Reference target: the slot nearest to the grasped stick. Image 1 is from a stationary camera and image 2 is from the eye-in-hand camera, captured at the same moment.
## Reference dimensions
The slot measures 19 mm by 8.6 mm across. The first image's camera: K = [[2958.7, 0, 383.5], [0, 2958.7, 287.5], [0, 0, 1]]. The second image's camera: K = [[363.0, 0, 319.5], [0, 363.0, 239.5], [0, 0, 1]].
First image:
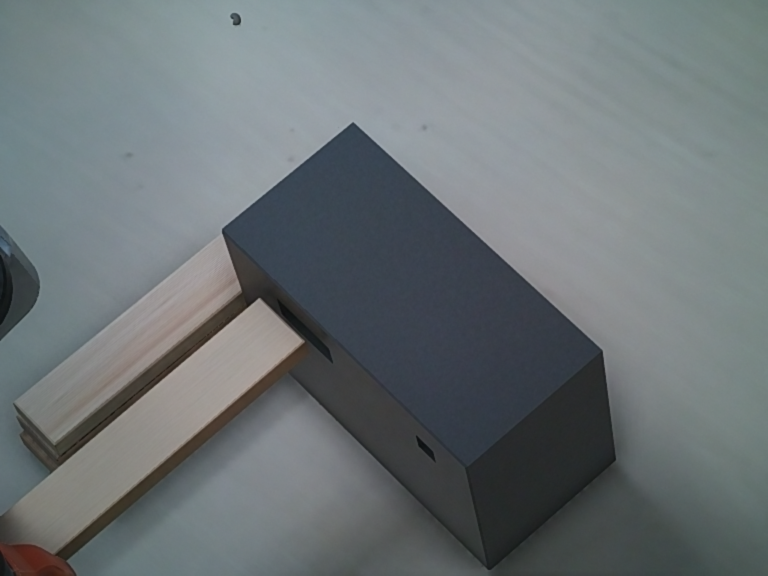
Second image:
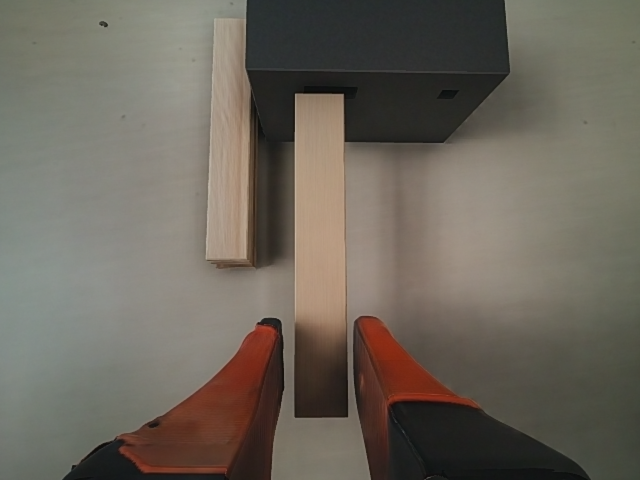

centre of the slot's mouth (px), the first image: [305, 331]
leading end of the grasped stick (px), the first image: [285, 324]
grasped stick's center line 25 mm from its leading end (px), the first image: [204, 393]
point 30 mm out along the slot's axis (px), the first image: [208, 412]
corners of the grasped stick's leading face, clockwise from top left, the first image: [259, 296], [306, 341], [310, 353], [264, 309]
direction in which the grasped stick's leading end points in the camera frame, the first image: [0.74, -0.63, 0.22]
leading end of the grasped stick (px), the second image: [319, 97]
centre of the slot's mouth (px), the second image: [330, 92]
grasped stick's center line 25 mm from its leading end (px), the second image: [319, 166]
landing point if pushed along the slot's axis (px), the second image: [319, 90]
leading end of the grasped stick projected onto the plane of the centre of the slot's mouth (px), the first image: [293, 318]

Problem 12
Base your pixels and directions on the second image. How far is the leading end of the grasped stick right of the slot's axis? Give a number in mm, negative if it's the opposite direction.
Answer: -3.8

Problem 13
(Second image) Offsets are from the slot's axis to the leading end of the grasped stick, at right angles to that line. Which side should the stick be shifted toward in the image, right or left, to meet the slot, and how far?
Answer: Right, 3.8 mm

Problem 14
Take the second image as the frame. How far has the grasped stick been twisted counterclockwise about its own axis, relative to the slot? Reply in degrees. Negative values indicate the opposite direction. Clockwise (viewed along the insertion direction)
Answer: +1

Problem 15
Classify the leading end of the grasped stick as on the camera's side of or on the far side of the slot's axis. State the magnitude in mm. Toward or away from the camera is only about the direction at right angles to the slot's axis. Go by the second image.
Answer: 1.8 mm to the camera's side

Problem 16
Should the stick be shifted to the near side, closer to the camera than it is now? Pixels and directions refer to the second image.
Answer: No

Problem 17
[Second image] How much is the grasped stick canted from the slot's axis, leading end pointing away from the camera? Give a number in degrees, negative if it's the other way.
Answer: -1

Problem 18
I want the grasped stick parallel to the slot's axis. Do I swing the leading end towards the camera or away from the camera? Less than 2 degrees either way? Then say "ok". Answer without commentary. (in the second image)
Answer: ok

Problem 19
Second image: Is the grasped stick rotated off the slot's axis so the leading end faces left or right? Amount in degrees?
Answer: 0 degrees
